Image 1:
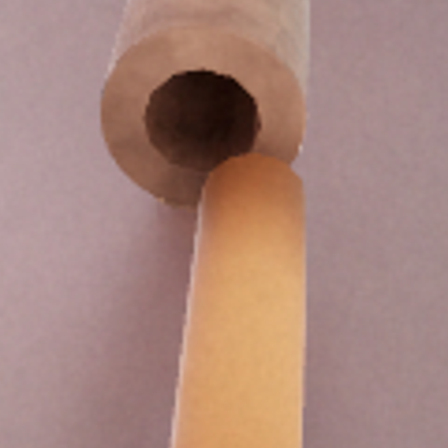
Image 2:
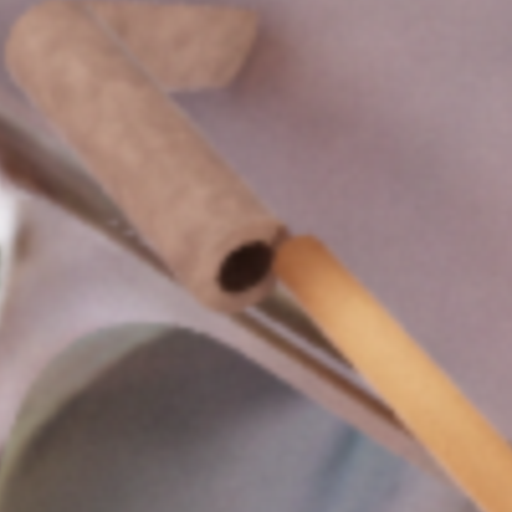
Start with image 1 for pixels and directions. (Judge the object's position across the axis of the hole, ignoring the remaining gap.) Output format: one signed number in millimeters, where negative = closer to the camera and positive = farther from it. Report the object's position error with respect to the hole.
4.0
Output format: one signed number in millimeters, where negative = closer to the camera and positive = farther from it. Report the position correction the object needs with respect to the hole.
-4.0
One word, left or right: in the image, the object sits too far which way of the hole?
right
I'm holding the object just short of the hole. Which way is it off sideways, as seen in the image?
Right.
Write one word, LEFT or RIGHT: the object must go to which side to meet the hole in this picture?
LEFT
